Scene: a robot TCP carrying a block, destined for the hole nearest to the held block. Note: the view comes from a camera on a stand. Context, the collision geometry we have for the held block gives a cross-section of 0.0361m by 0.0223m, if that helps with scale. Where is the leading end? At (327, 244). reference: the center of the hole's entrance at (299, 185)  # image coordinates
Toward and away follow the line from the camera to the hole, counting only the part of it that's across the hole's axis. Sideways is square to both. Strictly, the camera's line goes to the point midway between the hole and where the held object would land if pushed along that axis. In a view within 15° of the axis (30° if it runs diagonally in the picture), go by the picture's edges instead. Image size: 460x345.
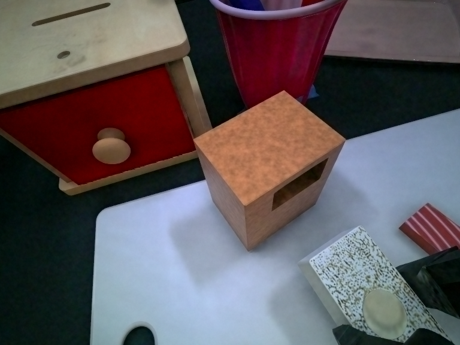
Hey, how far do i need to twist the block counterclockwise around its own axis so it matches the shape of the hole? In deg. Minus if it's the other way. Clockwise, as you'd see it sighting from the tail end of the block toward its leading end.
1
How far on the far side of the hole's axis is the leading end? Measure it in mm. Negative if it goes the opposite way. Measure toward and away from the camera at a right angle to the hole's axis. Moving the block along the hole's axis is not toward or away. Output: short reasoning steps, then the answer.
Leading end at (327, 244), hole at (299, 185)
Gap along the axis ≈ 30.6 mm
Pushed straight in, it lands at (290, 203)
Its miss has a component of 8.1 px to the far side
Scale that way ≈ 0.48 px/mm
Offset = 8.1 / 0.48 = 16.9 mm
So: 16.9
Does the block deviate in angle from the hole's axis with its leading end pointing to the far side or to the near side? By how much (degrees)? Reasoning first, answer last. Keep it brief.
If it were straight, the block would be seen about 86° from end-on
It's seen about 96° from end-on
Its tail end leans 96 - 86 = 10° to the far side, so its leading end points to the near side
So: 10 degrees to the near side
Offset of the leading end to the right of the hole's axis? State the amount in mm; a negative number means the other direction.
-10.9
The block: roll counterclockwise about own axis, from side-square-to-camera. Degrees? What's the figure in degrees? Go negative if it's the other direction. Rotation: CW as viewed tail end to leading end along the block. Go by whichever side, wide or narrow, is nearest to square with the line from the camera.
-23
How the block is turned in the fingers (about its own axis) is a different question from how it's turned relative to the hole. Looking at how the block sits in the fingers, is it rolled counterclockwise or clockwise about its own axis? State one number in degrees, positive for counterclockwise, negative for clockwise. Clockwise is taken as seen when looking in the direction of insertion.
6
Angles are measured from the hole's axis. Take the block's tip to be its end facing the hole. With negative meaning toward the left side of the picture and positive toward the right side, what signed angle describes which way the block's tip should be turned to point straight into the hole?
-7°
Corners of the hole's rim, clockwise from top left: (274, 192), (329, 156), (319, 178), (271, 211)
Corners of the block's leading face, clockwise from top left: (296, 263), (342, 231), (361, 223), (308, 260)
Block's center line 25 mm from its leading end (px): (357, 286)
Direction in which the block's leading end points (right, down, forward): [-0.51, -0.80, 0.32]
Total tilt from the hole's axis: 12 degrees
